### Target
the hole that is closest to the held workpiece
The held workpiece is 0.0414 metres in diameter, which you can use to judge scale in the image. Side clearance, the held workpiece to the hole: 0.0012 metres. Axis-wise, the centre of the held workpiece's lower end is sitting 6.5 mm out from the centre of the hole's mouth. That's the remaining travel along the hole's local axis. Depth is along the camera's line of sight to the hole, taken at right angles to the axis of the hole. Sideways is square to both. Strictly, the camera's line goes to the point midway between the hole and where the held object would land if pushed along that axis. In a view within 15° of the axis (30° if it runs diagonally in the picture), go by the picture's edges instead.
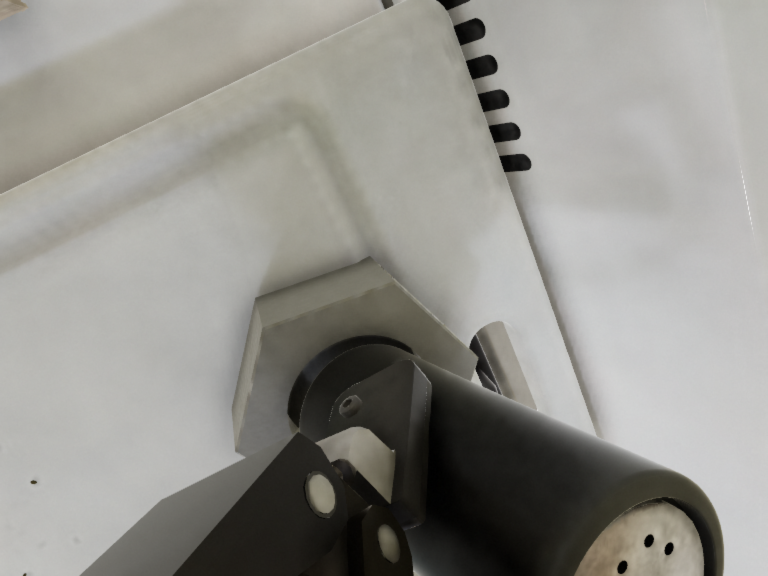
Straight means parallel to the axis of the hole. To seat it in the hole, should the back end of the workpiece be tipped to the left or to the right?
left
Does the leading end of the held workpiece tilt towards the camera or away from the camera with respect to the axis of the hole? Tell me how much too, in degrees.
Away, 6 deg
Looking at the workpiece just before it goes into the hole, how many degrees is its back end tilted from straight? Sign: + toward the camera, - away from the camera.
+6°
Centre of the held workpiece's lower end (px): (367, 414)
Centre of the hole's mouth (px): (362, 404)
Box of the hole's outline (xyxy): [287, 335, 431, 468]
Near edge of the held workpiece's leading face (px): (335, 354)
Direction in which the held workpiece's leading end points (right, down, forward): [-0.43, -0.11, 0.89]
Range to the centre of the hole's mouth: 17.6 cm
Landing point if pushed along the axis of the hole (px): (361, 403)
